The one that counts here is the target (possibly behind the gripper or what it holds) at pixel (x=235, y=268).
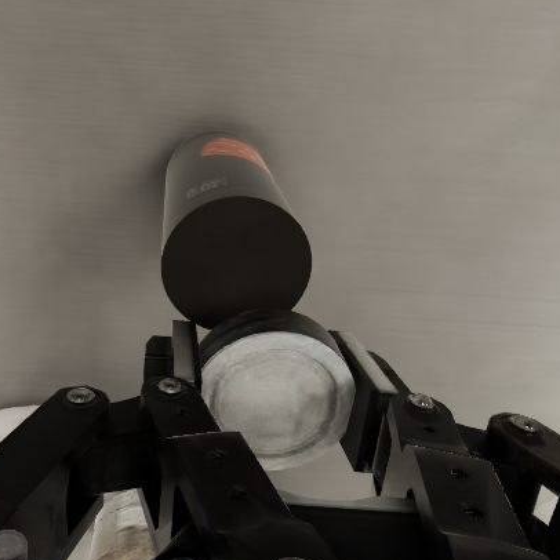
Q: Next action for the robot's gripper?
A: Shift the gripped cap 1.1 mm to the left and 26.5 mm toward the viewer. Then guide it straight on.
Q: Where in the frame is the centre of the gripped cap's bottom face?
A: [265, 376]
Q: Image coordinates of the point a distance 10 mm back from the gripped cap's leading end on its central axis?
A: [271, 399]
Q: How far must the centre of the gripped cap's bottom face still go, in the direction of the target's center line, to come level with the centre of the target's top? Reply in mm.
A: 13.0 mm
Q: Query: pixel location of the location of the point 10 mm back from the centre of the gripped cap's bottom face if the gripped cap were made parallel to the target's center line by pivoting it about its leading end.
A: [271, 400]
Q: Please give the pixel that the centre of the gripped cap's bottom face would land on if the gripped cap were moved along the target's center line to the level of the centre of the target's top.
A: [259, 349]
